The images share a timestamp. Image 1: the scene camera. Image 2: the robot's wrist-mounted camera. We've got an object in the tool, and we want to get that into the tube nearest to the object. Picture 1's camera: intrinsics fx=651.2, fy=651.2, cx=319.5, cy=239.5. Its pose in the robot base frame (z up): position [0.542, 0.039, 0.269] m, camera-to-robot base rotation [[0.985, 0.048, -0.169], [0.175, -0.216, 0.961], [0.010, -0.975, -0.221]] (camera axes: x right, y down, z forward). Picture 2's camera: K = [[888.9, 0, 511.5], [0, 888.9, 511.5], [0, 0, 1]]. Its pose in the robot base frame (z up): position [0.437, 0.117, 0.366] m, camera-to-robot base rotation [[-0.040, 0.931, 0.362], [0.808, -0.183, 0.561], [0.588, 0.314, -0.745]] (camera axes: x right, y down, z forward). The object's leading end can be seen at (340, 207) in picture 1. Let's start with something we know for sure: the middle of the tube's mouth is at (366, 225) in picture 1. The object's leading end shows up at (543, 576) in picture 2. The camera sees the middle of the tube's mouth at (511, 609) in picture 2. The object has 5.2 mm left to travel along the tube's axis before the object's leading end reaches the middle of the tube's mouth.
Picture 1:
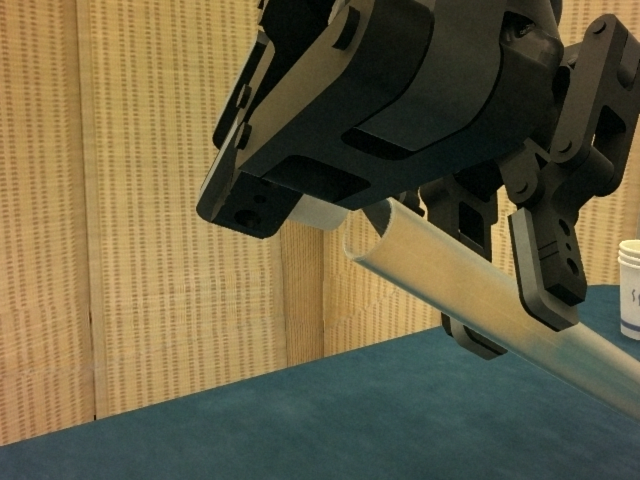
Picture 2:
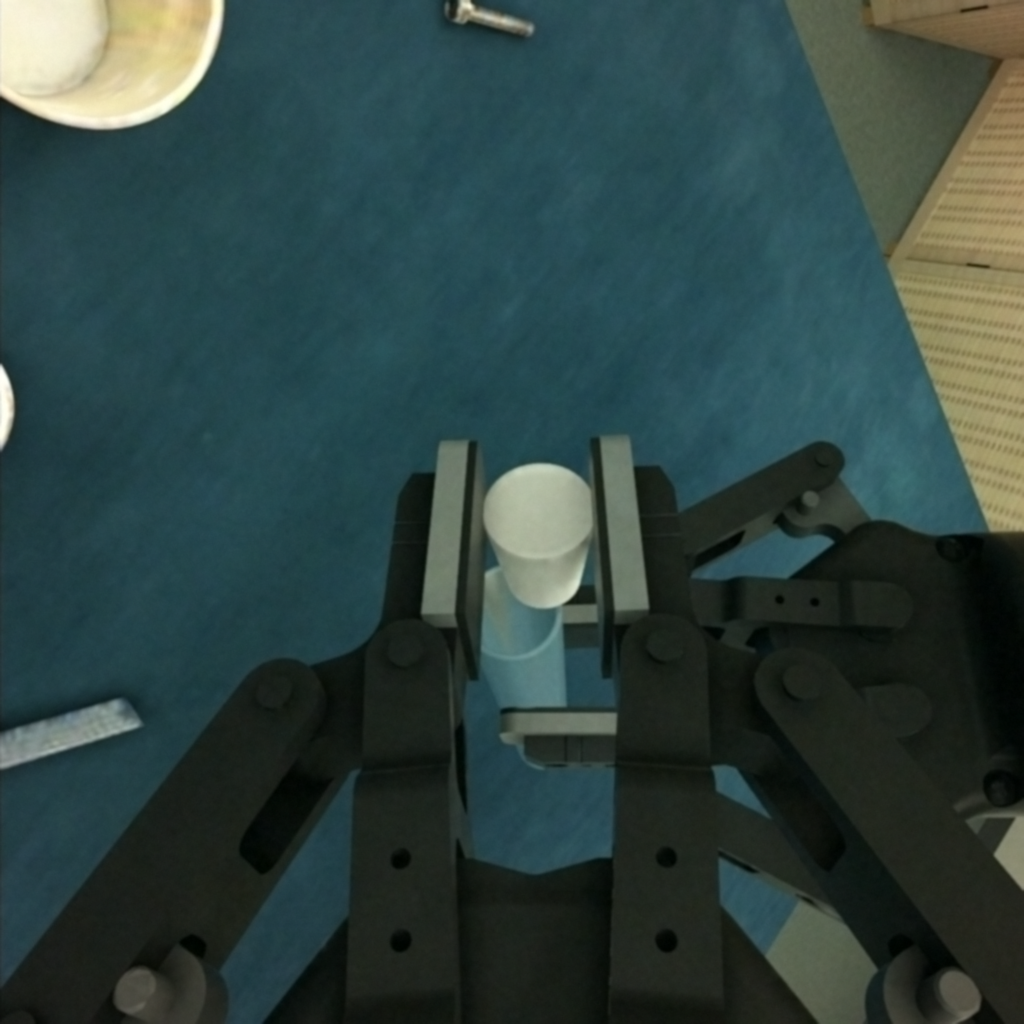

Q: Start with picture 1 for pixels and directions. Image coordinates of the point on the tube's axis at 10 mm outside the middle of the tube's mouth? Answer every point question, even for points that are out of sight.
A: (339, 209)
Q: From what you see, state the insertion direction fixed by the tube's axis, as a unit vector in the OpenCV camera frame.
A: [0.76, 0.44, 0.48]
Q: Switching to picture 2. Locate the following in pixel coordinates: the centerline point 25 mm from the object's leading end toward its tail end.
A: (539, 512)
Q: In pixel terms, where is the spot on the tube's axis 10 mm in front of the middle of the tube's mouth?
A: (508, 595)
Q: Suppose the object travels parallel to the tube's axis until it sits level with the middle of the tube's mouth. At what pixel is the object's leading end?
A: (544, 584)
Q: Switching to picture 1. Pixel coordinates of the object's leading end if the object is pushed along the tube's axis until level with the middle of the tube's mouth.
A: (353, 215)
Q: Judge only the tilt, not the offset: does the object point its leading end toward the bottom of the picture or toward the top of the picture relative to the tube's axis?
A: up
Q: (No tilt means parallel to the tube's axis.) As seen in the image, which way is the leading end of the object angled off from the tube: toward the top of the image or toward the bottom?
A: top
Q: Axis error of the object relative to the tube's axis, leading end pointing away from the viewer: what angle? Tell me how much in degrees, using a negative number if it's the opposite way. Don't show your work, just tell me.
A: -6
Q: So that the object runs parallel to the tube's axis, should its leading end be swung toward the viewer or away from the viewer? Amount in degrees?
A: away, 6°
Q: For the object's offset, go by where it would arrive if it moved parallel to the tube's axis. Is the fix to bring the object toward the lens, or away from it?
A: Toward the lens, 9 mm.
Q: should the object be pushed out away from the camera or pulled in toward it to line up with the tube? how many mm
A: pulled in toward the camera, 9 mm
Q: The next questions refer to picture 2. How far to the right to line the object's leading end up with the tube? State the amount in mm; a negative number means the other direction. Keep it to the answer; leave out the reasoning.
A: -8
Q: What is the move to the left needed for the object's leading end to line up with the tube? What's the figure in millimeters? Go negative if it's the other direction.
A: 8
